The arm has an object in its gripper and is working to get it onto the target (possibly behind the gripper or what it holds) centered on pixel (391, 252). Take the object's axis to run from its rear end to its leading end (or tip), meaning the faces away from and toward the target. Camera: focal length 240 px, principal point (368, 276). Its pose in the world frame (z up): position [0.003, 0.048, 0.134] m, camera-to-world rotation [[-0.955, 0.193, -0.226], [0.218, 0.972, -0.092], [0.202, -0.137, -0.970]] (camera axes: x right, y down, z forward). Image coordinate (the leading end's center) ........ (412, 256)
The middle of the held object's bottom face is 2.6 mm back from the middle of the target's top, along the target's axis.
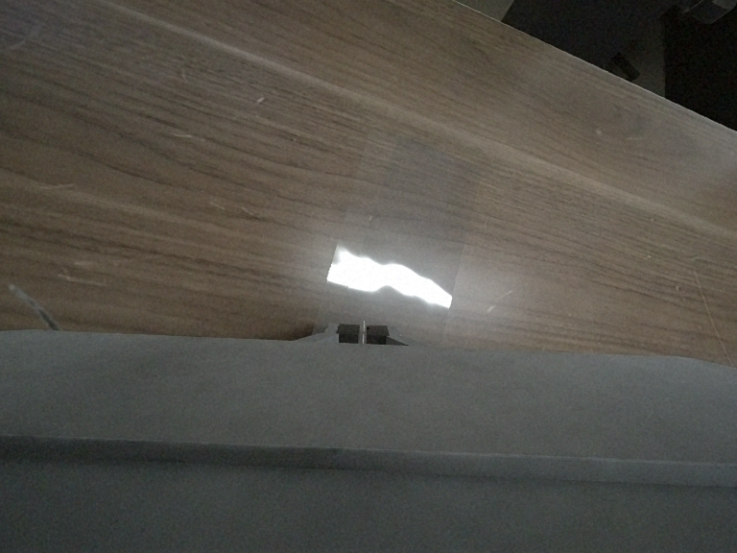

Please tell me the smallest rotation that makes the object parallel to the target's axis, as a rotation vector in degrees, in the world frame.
[-1, 1, 0]
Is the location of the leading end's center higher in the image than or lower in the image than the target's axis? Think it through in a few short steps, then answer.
Leading end at (412, 256), target at (391, 252)
Gap along the axis ≈ 2.6 mm
Pushed straight on, it lands at (410, 257)
Its miss has a component of 3.9 px toward the bottom of the picture
Scale that way ≈ 1.65 px/mm
Offset = 3.9 / 1.65 = 2.4 mm
So: lower
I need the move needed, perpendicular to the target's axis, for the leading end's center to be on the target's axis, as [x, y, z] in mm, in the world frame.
[11.1, -5.0, 0.0]
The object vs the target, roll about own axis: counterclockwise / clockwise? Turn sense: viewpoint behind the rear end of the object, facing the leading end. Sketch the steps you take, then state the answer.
Across its leading end, its midline runs from (364, 238) to (456, 273)
Matched to the target, that would run from (363, 241) to (457, 270)
So it's rolled about 4° clockwise
So: clockwise
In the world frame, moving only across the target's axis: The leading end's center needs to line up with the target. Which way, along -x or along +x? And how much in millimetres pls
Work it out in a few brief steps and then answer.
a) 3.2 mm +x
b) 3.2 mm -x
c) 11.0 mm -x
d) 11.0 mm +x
Move right ≈ -11.9 mm, along [-0.97, 0.22, 0.00]
Move toward the bottom of the picture ≈ -2.4 mm, along [0.22, 0.97, 0.00]
x: -11.9 × -0.97 + -2.4 × 0.22 = 11.0 mm
So: d
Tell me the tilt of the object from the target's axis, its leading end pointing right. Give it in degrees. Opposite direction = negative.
-1
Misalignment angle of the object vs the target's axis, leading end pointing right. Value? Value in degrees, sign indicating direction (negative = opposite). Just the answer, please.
-1
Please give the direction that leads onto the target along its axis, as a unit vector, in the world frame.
[0.00, 0.00, -1.00]
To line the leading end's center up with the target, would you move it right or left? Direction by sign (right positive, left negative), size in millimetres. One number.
-11.9
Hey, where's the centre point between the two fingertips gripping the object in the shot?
(362, 339)
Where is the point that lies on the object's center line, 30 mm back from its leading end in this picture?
(437, 241)
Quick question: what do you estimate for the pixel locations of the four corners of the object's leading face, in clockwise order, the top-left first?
(400, 130), (481, 168), (426, 404), (318, 374)
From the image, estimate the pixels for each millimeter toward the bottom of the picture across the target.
1.7
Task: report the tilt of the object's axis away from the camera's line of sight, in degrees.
26°
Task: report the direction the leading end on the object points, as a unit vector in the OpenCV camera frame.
[-0.21, 0.15, 0.96]
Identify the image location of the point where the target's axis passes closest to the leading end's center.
(392, 251)
